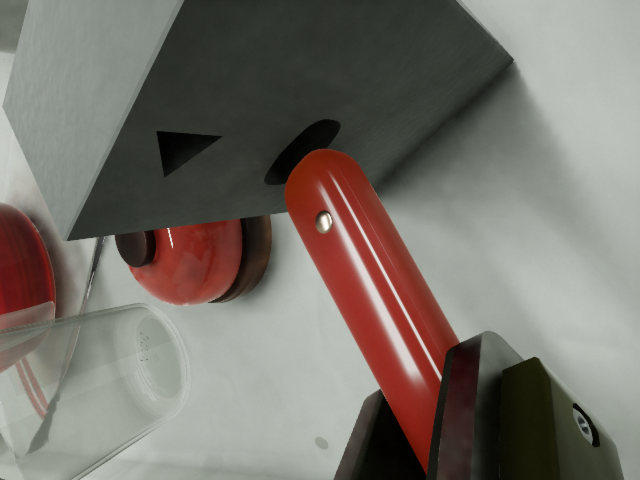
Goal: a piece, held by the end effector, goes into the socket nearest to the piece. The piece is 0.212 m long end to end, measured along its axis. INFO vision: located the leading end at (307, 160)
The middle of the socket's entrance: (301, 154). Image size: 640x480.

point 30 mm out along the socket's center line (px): (377, 267)
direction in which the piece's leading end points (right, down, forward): [-0.42, -0.83, 0.37]
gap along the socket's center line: 0.19 cm
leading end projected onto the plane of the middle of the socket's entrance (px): (302, 154)
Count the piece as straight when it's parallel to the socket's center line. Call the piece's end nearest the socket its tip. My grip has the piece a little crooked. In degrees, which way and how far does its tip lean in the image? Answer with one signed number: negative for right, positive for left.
-5°
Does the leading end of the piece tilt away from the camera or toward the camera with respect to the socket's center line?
away
